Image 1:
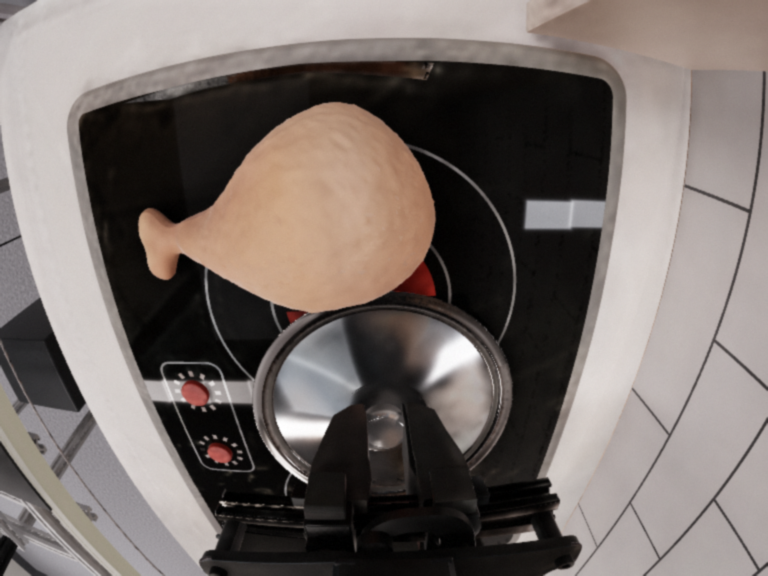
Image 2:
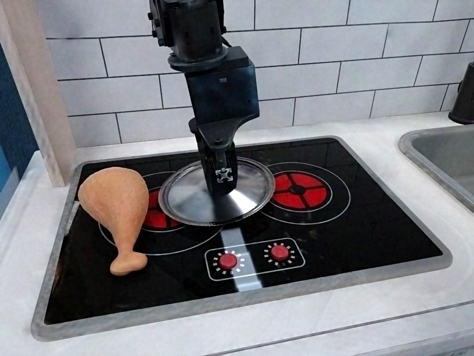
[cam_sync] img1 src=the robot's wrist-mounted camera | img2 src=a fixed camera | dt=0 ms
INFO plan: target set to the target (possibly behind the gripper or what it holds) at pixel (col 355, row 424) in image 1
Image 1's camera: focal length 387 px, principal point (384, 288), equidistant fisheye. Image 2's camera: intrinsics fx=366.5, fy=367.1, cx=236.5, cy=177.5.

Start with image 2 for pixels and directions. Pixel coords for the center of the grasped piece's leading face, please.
(217, 189)
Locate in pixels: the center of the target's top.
(234, 201)
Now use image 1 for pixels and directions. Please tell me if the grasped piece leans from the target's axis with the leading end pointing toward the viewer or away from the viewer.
Away
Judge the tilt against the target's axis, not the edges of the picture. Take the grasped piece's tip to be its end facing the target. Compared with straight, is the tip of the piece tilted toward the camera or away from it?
The tip is tilted 6° away from the camera.
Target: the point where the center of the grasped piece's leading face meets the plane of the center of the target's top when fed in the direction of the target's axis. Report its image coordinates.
(383, 401)
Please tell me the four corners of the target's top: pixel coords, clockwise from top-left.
(75, 114), (614, 80), (509, 545), (237, 553)
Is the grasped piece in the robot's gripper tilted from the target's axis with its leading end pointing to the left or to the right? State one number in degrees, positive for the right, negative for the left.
-1
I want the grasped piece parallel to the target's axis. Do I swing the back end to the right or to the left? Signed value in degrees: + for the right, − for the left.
-1
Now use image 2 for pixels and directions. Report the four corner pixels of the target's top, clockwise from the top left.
(82, 163), (334, 136), (446, 255), (41, 327)
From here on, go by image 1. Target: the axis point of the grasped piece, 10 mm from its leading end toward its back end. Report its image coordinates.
(385, 427)
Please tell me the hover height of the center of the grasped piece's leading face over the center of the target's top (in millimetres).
5.9 mm
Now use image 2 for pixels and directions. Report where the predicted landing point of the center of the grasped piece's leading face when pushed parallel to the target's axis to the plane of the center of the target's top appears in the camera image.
(217, 195)
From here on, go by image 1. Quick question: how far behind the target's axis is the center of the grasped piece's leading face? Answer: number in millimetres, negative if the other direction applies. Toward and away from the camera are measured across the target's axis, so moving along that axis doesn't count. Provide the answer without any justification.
-12.9
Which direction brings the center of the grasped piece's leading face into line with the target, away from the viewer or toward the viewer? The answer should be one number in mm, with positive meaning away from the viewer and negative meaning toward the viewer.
+12.9
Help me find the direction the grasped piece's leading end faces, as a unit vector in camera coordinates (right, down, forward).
[-0.05, -0.32, 0.94]
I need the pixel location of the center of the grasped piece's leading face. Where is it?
(384, 411)
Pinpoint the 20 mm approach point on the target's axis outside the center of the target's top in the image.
(354, 461)
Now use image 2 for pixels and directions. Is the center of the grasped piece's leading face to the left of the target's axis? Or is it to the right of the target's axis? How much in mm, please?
Left, 14.2 mm
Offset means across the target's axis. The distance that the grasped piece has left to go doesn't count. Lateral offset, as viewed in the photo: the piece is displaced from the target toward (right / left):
Left
